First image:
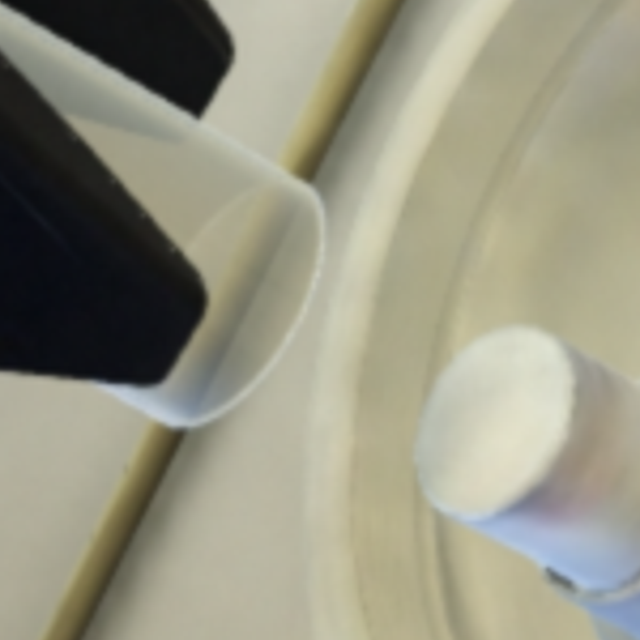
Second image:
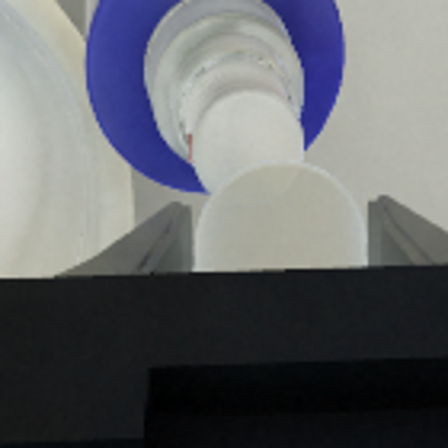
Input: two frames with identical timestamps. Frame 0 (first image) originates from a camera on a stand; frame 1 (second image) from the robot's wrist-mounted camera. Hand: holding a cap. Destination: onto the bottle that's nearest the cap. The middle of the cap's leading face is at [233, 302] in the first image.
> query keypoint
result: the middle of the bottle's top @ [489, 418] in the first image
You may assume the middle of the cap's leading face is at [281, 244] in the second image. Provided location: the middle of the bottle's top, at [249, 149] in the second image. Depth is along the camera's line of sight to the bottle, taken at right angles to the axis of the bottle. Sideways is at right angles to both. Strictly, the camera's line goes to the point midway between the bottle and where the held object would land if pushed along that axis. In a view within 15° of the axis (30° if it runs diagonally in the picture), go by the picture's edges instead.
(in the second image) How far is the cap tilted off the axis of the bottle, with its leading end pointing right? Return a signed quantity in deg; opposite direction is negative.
+10
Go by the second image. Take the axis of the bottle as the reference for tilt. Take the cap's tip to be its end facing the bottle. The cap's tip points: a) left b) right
b
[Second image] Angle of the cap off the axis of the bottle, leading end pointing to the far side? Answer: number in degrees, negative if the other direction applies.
-4
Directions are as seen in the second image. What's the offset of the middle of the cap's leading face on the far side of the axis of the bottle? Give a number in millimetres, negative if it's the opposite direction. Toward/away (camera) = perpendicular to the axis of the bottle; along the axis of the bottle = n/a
+2.1
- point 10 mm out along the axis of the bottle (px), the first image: [410, 375]
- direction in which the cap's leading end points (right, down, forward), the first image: [0.71, 0.45, 0.55]
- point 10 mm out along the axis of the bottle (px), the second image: [258, 173]
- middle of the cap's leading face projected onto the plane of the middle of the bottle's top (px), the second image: [251, 164]
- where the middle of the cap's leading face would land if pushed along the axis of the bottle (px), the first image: [470, 429]
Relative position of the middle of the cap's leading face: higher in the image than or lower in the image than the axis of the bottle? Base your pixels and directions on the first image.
lower
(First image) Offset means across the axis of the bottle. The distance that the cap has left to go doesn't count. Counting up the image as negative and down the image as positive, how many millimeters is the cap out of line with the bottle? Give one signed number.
+1.6 mm
